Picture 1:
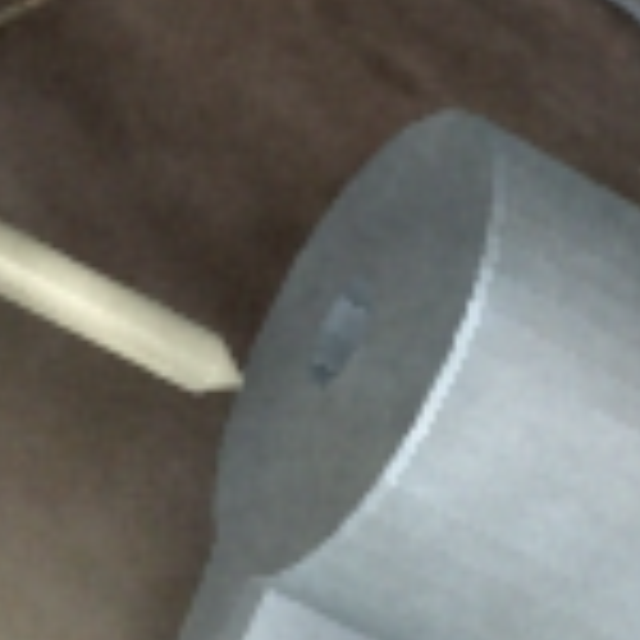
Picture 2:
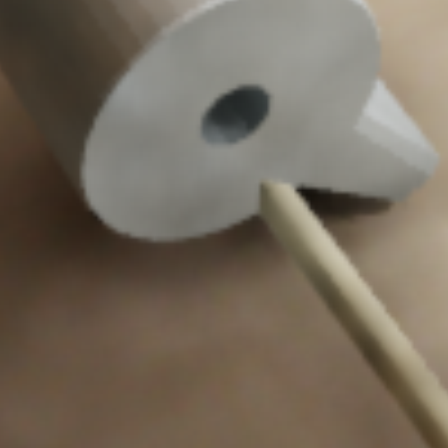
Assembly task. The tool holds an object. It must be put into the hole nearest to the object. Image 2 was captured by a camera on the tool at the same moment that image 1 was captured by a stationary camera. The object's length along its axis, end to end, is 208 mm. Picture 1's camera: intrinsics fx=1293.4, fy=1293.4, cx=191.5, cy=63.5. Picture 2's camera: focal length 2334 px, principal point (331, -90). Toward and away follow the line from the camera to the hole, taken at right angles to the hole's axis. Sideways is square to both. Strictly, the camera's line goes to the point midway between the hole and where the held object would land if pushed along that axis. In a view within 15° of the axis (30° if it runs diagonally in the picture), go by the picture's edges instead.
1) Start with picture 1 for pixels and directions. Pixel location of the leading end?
(246, 385)

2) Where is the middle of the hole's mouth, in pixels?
(341, 331)

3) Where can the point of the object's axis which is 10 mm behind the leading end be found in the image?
(107, 313)

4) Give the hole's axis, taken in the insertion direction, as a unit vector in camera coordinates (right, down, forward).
[0.86, 0.48, 0.16]

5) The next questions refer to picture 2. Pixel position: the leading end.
(260, 179)

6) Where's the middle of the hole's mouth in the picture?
(235, 116)

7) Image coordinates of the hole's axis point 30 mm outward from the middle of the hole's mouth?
(405, 353)

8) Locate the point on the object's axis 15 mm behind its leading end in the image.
(343, 291)

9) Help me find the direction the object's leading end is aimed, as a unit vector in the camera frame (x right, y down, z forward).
[-0.51, -0.59, 0.63]

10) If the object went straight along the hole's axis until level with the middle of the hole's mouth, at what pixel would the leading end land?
(246, 159)

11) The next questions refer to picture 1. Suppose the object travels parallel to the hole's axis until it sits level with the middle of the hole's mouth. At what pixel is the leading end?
(284, 404)

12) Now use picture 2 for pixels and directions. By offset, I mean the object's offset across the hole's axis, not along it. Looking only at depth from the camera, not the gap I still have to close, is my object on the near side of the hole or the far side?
It's on the far side.

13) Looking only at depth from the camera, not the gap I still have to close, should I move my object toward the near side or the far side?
Toward the near side.

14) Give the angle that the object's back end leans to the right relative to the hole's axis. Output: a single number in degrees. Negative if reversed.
1

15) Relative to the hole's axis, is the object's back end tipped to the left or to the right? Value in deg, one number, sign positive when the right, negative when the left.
1
